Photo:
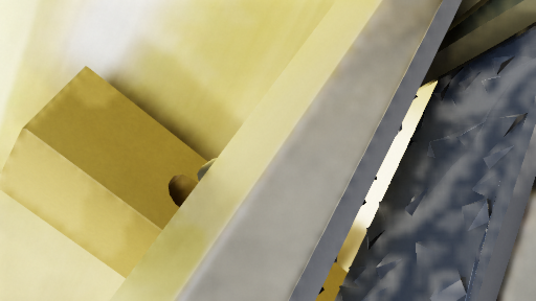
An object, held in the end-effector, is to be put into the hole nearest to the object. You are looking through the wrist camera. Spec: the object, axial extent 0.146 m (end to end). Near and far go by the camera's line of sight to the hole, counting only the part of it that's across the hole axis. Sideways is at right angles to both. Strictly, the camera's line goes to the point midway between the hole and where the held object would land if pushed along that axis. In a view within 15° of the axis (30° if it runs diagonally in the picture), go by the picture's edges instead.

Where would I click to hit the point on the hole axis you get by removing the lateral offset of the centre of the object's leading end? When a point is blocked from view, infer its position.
[221, 176]
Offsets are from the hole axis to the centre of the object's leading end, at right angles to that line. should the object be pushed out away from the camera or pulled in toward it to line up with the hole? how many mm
pushed out away from the camera, 3 mm
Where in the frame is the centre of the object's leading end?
[219, 189]
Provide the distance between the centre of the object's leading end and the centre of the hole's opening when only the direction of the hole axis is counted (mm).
15 mm
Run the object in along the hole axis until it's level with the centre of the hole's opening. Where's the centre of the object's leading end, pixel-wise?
[191, 210]
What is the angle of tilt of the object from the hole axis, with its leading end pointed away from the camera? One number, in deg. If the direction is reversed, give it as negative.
1
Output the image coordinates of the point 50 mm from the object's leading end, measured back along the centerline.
[361, 86]
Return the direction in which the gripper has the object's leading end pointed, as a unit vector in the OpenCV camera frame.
[-0.52, 0.39, 0.76]
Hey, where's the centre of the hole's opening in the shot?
[193, 198]
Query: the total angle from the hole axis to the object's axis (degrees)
1°
